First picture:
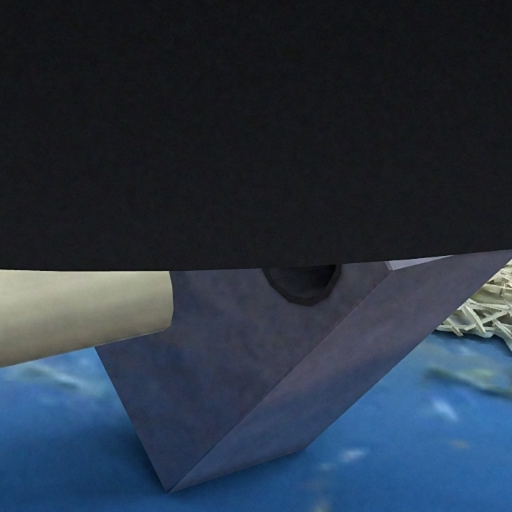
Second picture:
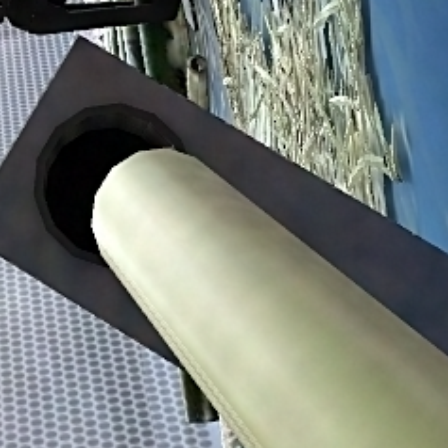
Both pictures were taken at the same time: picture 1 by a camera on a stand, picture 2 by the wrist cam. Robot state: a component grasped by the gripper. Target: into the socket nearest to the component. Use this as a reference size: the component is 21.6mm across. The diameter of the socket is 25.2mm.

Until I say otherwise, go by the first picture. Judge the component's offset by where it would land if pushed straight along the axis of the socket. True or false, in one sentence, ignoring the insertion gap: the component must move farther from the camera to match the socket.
False, it must not move farther from the camera.

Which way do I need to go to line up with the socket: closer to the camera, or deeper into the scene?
Closer to the camera.

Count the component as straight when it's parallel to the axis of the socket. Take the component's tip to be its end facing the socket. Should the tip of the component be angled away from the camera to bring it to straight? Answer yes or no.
yes

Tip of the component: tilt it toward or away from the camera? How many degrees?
Away, 17.3°
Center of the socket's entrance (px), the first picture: (295, 236)
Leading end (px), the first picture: (152, 275)
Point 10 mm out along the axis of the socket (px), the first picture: (256, 244)
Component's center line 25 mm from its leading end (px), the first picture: (23, 302)
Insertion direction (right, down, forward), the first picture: [0.70, -0.19, 0.69]
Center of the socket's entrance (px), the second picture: (114, 184)
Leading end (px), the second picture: (158, 216)
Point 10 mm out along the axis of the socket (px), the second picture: (115, 181)
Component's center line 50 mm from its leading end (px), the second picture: (248, 308)
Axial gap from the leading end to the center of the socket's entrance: 29.4 mm
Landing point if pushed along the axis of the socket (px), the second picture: (149, 219)
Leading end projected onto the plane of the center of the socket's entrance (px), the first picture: (271, 249)

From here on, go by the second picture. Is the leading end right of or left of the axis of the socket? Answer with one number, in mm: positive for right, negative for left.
6.1

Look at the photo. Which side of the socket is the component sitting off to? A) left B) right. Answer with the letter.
B
